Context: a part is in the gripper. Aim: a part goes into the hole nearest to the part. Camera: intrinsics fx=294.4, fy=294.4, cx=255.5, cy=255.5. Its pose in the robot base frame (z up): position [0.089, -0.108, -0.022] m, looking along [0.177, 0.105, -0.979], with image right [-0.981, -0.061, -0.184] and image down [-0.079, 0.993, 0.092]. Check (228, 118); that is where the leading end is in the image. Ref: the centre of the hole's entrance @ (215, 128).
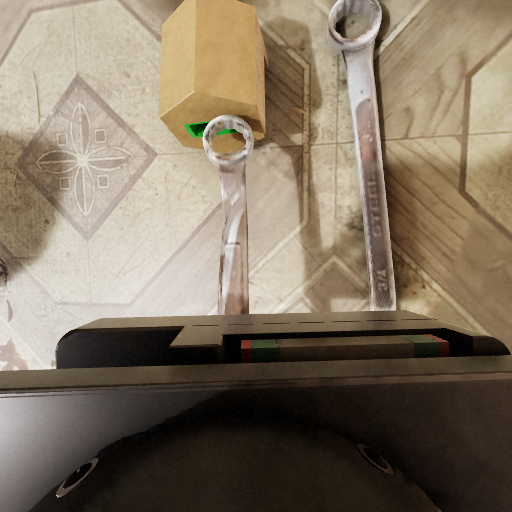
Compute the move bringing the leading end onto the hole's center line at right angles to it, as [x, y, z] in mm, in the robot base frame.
[9.0, 2.9, -7.4]
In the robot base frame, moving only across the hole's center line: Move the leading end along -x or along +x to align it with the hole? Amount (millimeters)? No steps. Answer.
9 mm +x
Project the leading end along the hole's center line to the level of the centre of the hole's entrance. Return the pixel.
(228, 116)
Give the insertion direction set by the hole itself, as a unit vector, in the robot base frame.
[0.12, -0.96, -0.24]
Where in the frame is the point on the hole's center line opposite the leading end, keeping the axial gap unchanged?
(215, 129)
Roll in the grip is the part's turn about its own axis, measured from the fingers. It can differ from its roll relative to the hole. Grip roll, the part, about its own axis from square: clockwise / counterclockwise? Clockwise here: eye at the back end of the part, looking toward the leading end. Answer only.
Counterclockwise
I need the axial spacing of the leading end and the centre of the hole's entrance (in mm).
1
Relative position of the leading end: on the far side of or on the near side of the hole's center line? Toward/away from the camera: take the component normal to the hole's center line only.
Near side
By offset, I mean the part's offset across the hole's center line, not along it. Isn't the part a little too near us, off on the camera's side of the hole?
Yes
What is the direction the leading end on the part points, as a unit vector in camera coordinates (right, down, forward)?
[-0.01, -1.00, 0.08]
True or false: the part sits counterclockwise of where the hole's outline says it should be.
False.
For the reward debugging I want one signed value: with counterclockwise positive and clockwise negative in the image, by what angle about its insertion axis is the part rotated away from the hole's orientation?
-12°
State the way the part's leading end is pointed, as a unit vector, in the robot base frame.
[0.11, -0.98, -0.17]
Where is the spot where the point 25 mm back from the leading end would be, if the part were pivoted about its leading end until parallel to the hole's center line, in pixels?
(228, 168)
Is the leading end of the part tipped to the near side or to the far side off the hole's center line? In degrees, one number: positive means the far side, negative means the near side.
-4
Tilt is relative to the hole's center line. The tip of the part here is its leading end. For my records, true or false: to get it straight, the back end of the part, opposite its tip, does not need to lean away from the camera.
True
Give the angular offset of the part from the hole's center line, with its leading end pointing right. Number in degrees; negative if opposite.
-1
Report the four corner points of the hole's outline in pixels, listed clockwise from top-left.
(188, 125), (236, 119), (241, 131), (196, 136)
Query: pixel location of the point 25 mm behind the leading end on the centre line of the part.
(229, 169)
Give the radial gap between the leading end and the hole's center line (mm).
12
